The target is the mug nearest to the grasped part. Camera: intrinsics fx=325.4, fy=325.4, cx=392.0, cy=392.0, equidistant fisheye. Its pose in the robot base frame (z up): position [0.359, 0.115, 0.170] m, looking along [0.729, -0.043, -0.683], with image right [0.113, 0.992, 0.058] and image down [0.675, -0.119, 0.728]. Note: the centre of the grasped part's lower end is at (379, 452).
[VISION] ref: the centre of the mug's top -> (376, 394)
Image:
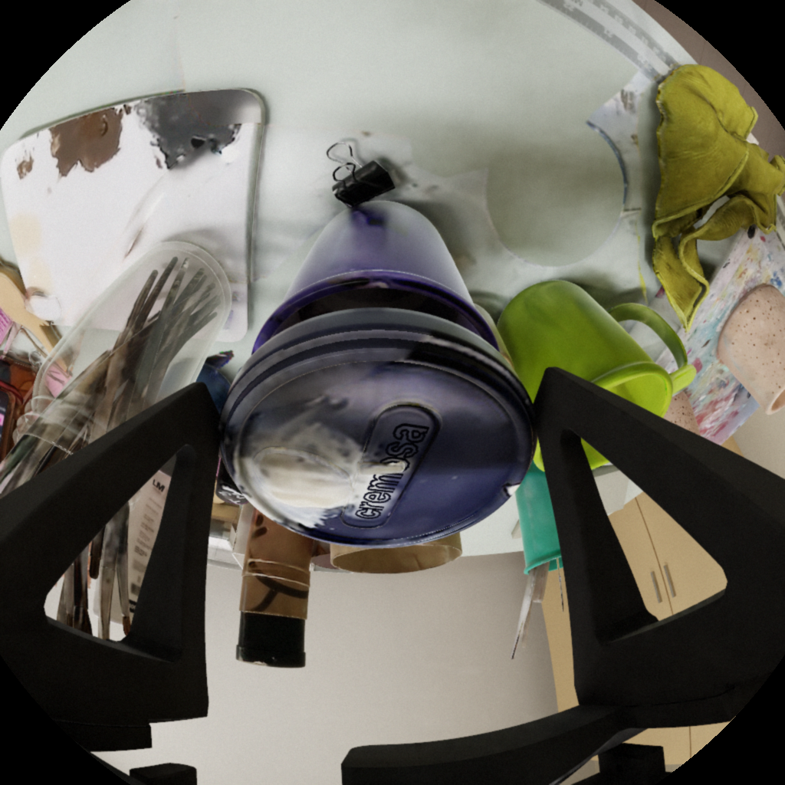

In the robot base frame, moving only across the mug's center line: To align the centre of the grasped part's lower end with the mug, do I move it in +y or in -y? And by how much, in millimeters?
-y, 0.3 mm
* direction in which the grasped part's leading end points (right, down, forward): [-0.06, -0.63, 0.78]
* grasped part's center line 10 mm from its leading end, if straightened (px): (380, 483)
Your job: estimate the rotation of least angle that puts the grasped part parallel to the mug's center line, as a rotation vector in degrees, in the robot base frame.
[1, 8, 0]
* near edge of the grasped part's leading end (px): (374, 305)
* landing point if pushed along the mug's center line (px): (377, 392)
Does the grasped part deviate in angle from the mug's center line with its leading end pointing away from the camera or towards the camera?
away
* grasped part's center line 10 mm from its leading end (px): (380, 481)
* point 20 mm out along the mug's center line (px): (378, 443)
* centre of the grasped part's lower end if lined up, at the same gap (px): (378, 454)
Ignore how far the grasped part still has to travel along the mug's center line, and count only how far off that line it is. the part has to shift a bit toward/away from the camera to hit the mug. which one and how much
away, 0.8 mm
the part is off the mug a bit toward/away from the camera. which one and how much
toward, 0.8 mm
